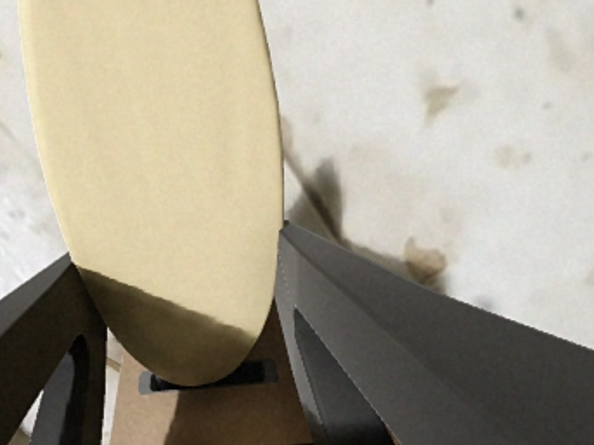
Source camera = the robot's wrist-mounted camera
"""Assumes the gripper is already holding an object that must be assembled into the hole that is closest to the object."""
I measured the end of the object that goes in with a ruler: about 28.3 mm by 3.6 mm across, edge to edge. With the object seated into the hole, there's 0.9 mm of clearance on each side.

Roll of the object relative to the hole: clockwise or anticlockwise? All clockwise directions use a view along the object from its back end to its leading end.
Anticlockwise
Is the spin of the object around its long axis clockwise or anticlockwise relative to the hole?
Anticlockwise
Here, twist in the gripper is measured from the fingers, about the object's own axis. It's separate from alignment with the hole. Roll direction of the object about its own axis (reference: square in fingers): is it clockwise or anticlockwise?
Anticlockwise
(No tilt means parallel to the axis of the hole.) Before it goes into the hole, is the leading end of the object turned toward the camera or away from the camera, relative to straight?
away
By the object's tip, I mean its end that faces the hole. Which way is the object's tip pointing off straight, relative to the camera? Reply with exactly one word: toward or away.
away
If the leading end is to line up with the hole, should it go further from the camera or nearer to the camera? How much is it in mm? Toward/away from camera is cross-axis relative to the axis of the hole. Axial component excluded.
Further, 3.4 mm
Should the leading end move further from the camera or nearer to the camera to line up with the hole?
Further
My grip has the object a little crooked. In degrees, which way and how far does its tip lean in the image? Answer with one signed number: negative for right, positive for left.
4°
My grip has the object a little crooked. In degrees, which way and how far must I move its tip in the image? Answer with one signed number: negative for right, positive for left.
-4°
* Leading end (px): (203, 377)
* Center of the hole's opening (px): (206, 376)
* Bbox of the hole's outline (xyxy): [149, 361, 266, 392]
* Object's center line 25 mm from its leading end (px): (193, 324)
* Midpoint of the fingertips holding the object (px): (184, 261)
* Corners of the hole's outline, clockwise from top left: (150, 372), (263, 361), (266, 381), (149, 392)
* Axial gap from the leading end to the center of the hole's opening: 6.0 mm
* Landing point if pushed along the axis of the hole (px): (207, 390)
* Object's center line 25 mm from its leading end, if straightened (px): (182, 314)
